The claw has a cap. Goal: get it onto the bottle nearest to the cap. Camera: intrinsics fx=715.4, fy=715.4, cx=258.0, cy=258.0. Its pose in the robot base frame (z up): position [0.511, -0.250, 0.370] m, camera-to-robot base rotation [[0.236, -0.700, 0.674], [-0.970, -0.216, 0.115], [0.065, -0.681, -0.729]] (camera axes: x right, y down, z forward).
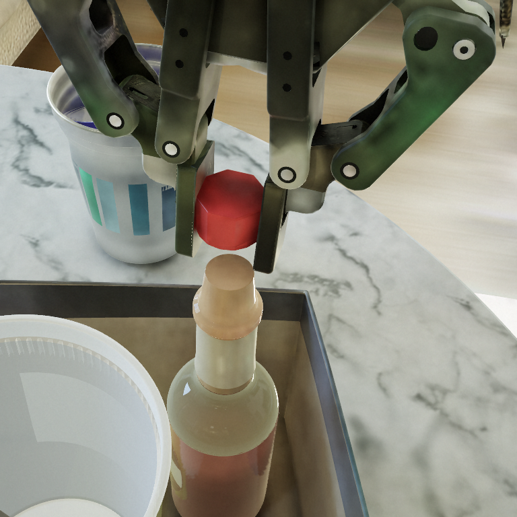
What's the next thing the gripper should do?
Shift the cap 7.5 mm closer to the camera. Then push it straight on.

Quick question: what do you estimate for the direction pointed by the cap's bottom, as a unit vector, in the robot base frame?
[0.02, 0.01, -1.00]

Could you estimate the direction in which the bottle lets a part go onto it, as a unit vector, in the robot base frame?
[0.00, 0.00, -1.00]

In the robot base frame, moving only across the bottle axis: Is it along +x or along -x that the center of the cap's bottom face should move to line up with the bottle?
-x

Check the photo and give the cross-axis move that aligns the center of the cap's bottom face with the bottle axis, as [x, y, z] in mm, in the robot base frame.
[-7.2, -2.5, 0.0]

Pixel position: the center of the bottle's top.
x=229, y=271

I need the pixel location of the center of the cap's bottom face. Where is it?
x=229, y=225

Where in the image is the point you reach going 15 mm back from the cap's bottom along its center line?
x=231, y=193

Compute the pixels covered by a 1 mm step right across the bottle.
2.8

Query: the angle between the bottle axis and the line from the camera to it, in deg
42.0 degrees

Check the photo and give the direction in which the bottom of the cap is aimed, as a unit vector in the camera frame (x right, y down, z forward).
[-0.07, 0.67, 0.74]

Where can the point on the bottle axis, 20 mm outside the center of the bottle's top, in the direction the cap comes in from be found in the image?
x=231, y=231

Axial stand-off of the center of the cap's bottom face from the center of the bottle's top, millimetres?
15.6 mm

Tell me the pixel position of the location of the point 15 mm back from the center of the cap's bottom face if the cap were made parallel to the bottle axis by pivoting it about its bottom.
x=231, y=192

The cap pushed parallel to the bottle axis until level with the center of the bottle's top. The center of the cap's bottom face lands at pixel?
x=228, y=255
